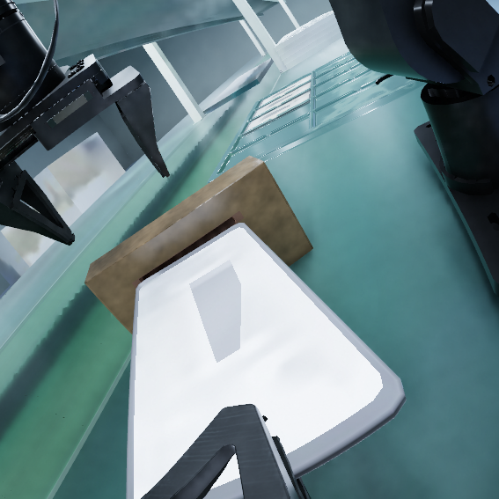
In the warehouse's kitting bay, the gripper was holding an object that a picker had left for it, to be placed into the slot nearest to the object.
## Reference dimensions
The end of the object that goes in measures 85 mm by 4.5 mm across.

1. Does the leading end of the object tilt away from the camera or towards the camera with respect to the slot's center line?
away
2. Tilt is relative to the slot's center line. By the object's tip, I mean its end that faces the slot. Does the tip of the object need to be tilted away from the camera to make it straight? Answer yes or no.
no
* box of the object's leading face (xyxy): [141, 223, 239, 286]
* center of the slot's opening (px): [187, 251]
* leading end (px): [190, 255]
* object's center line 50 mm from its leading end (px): [200, 287]
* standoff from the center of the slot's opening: 26.8 mm
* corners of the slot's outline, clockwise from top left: [138, 279], [232, 216], [236, 222], [143, 284]
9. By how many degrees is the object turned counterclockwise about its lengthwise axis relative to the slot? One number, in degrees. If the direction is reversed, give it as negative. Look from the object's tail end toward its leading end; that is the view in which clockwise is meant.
-2
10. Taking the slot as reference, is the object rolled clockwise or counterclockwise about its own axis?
clockwise
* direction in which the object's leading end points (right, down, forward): [-0.14, -0.15, 0.98]
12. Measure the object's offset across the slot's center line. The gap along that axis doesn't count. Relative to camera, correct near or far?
Far
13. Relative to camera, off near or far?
Near
